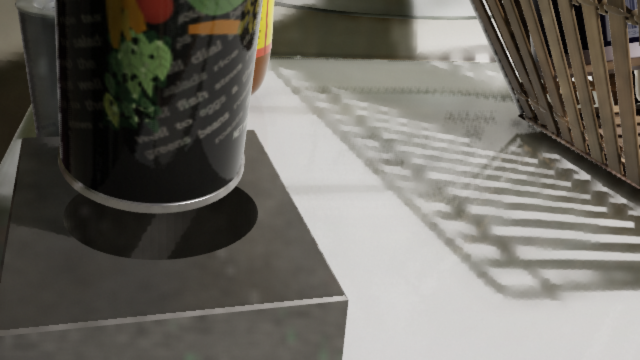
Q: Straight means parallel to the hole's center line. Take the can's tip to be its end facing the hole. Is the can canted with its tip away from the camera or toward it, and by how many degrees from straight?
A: Tip away from the camera, 10°

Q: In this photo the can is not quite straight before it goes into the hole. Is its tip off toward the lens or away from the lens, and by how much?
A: Away from the lens, 10°

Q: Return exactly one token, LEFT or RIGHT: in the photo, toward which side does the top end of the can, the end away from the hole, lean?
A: RIGHT

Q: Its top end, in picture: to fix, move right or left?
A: left

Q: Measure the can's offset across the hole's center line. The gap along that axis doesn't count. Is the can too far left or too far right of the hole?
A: left

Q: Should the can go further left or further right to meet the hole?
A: right

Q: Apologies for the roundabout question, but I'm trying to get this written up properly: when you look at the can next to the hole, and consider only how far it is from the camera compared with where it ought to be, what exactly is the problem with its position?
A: It's too far from the camera

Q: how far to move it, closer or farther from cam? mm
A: closer, 1.7 mm
